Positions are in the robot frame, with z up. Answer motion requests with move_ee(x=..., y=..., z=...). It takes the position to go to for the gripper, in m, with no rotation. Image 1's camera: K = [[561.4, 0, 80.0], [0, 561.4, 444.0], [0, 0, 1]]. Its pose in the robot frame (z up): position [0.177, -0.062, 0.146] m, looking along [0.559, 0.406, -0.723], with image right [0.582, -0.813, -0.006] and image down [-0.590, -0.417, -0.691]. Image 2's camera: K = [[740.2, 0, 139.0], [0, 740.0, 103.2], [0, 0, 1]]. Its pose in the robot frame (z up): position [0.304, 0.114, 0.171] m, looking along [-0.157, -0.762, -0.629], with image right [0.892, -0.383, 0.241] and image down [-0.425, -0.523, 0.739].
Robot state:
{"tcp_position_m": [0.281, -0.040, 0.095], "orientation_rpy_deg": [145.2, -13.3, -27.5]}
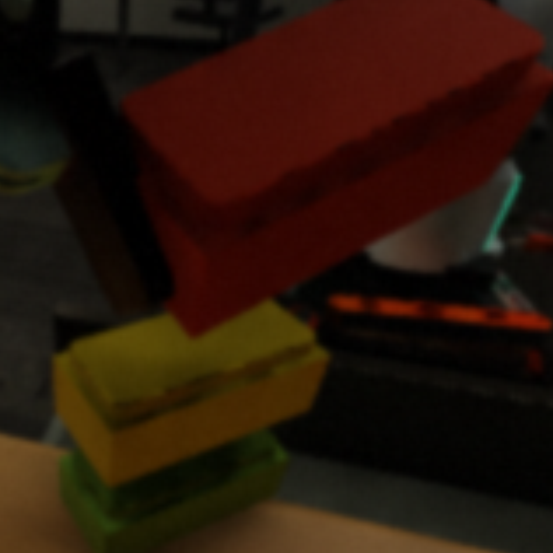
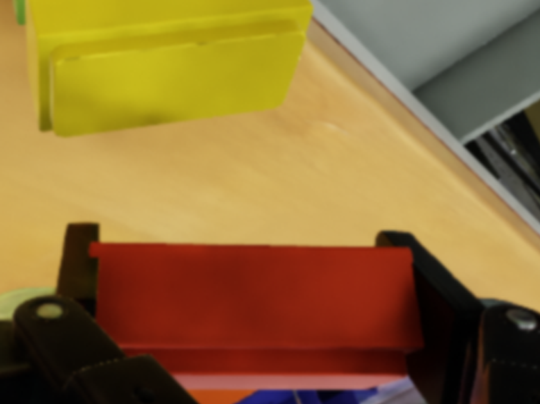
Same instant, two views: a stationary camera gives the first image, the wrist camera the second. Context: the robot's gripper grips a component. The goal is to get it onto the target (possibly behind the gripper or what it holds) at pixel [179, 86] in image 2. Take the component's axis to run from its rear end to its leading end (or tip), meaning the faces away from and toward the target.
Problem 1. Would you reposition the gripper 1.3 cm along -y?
move_ee(x=0.281, y=-0.053, z=0.095)
